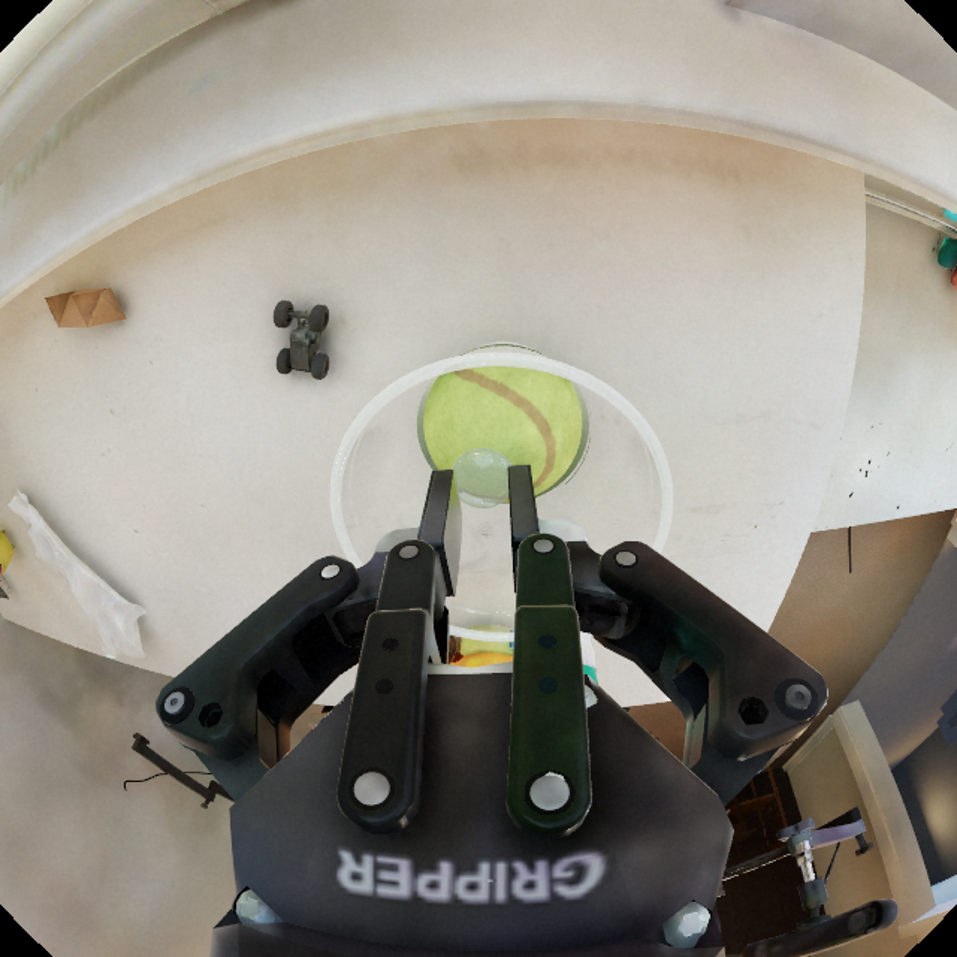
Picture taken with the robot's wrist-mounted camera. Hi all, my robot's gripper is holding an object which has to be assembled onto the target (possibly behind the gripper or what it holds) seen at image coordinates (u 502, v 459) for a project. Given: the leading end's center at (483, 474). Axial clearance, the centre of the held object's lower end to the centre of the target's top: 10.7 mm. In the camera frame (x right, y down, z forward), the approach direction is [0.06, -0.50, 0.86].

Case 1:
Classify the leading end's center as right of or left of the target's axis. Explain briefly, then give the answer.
Leading end at (483, 474), target at (502, 459)
Gap along the axis ≈ 10.7 mm
Pushed straight on, it lands at (484, 459)
Its miss has a component of 17.7 px left
Scale that way ≈ 2.9 px/mm
Offset = 17.7 / 2.9 = 6.1 mm
Answer: Left
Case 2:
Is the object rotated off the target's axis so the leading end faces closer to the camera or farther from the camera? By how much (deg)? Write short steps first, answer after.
If it were straight, the object would be seen about 30° from end-on
It's seen about 27° from end-on
Its back end leans 30 - 27 = 3° closer to the camera, so its leading end points farther from the camera
Answer: 3° farther
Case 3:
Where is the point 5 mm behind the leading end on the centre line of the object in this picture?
(482, 482)
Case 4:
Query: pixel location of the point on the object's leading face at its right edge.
(513, 476)
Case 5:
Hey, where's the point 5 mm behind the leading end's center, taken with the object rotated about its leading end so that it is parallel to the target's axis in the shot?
(482, 482)
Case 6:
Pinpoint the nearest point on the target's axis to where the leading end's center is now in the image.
(501, 475)
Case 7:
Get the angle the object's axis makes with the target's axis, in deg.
3
